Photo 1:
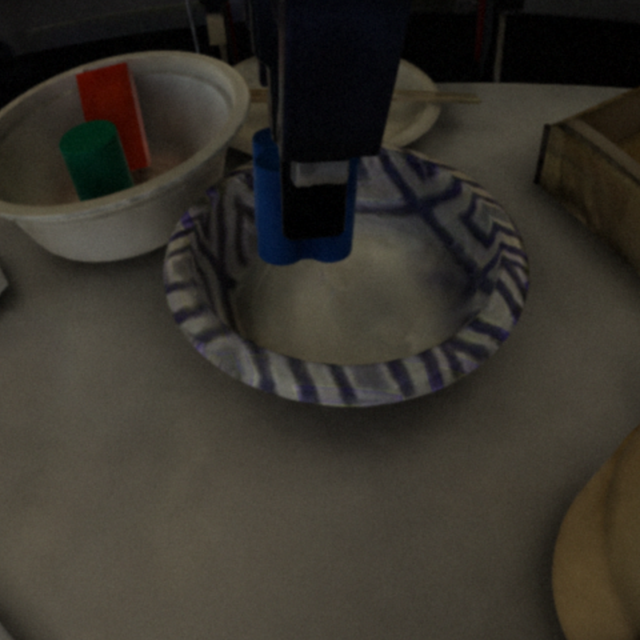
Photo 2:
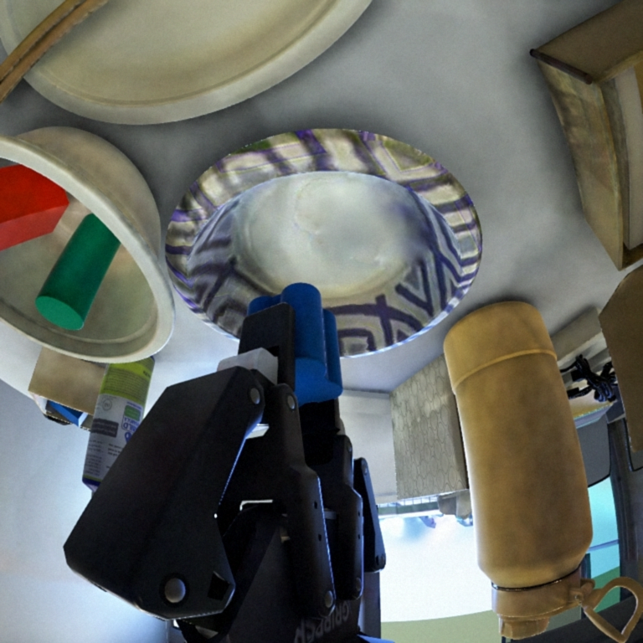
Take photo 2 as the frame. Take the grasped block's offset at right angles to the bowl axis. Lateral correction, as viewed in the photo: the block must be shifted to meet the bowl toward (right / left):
Right
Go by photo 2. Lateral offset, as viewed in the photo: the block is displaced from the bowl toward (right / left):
Left
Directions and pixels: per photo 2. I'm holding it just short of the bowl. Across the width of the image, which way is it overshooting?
To the left.
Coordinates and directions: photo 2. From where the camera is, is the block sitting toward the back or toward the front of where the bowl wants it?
back
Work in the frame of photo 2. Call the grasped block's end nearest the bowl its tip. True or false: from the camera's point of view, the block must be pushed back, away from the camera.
False
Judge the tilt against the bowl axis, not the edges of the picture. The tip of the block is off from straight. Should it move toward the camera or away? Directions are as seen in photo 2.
toward
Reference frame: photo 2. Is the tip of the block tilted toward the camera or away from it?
away
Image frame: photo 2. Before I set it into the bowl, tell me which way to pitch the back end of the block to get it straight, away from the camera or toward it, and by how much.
Away from the camera by 8°
